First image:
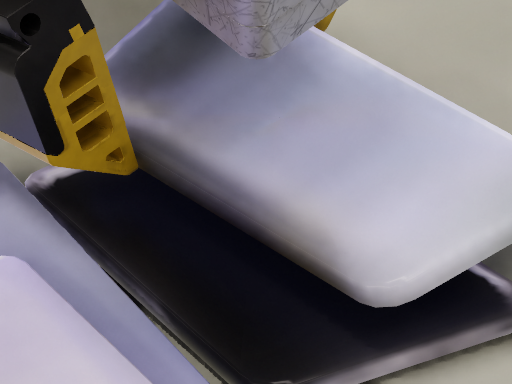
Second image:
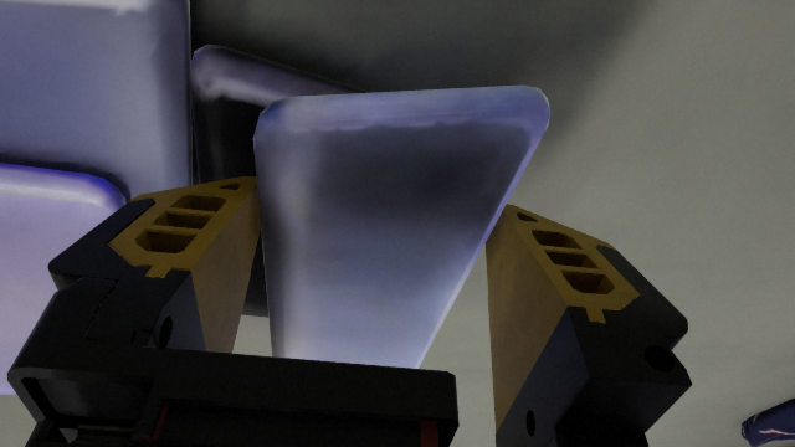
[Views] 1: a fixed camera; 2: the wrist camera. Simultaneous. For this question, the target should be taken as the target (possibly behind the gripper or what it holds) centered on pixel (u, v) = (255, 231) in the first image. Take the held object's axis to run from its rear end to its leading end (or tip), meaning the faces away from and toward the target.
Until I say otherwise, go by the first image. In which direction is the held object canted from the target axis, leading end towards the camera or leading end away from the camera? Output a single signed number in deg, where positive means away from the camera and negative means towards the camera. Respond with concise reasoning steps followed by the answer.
Leading end at [281, 144]
10 mm back along its center line: [271, 116]
If it were straight, that would be at [277, 114]
The difference has a component of 1.4 px towards the camera
At about 1.87 px/mm, that's 1.4 / 1.87 = 0.7 mm
Its rear end leans asin(0.7 / 10) = 4° that way, so its leading end points away from the camera
=> +4

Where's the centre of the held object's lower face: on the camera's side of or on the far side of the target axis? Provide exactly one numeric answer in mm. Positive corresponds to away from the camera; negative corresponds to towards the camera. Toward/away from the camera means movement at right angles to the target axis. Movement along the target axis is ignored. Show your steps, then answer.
The first image: leading end at [281, 144], target at [255, 231]
The second image: leading end at [358, 269], target at [308, 237]
Let g be the gap along the axis, d the offset away from the first image's camera, and s the offset to the right in the first image
s ≈ 10.5 mm
In the first image it looks 23.3 mm out along the axis: 0.82 g + 0.58 d - 0.01 s = 23.3
In the second image it looks 12.6 mm out along the axis: 0.81 g - 0.47 d + 0.35 s = 12.6
Solving: g = 18.9 mm, d = 13.6 mm
=> +13.6

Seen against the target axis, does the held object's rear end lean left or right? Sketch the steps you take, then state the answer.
Leading end at [281, 144]
10 mm back along its center line: [271, 116]
If it were straight, that would be at [277, 114]
The difference has a component of 5.8 px left
At about 3.59 px/mm, that's 5.8 / 3.59 = 1.6 mm
Its rear end leans asin(1.6 / 10) = 9° that way, so its leading end points right
=> left

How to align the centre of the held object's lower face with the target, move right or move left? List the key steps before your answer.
Leading end at [281, 144], target at [255, 231]
Gap along the axis ≈ 19.0 mm
Pushed straight on, it lands at [288, 199]
Its miss has a component of 36.9 px right
Scale that way ≈ 3.51 px/mm
Offset = 36.9 / 3.51 = 10.5 mm
=> left

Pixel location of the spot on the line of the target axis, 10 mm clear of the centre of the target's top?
[251, 202]

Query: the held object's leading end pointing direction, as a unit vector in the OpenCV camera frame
[0.28, 0.75, 0.61]

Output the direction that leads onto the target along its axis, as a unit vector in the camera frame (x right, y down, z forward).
[0.12, 0.82, 0.56]

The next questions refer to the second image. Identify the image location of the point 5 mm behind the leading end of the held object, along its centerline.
[356, 281]

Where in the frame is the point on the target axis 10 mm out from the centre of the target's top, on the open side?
[310, 259]

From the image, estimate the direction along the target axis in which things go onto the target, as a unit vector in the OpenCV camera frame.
[-0.14, -0.79, 0.59]

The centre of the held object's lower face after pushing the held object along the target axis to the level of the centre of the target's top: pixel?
[352, 227]

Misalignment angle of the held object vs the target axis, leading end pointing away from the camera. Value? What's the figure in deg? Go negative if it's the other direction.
+3

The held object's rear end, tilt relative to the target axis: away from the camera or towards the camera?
towards
